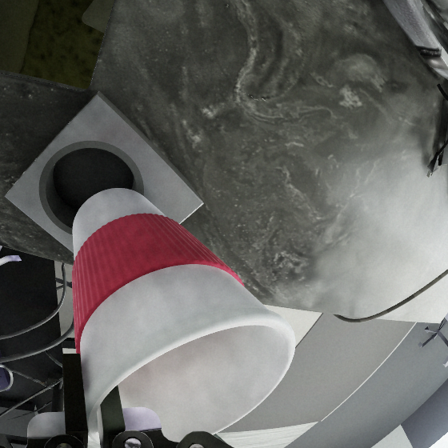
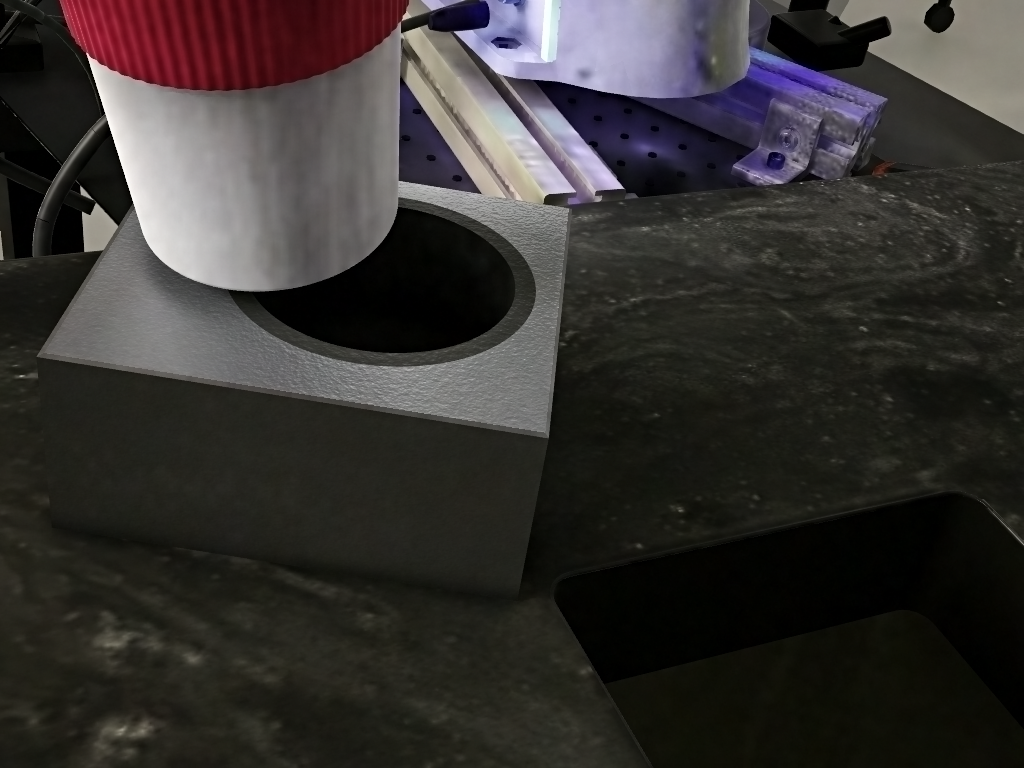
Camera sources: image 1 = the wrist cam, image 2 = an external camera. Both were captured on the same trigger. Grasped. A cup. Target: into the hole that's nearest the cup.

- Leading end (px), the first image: x=115, y=228
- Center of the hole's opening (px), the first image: x=90, y=192
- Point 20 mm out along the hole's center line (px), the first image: x=89, y=202
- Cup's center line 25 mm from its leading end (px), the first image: x=122, y=243
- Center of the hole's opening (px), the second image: x=382, y=273
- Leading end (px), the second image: x=271, y=209
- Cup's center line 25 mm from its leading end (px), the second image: x=260, y=132
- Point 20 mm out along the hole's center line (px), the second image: x=388, y=209
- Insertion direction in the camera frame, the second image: [-0.13, 0.79, 0.60]
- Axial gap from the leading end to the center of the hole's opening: 11 mm
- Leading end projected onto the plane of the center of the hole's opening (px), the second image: x=270, y=245
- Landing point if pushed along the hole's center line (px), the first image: x=114, y=221
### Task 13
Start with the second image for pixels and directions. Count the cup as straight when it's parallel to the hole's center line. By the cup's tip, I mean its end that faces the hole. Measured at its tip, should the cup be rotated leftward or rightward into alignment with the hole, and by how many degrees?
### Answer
Leftward, 7°
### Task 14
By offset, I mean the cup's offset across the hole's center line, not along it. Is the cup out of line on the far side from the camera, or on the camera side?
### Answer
On the far side from the camera, 10 mm.
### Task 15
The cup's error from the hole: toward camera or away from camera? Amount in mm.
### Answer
Away from camera, 10 mm.
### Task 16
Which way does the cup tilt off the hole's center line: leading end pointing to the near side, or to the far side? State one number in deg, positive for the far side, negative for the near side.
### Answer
+8
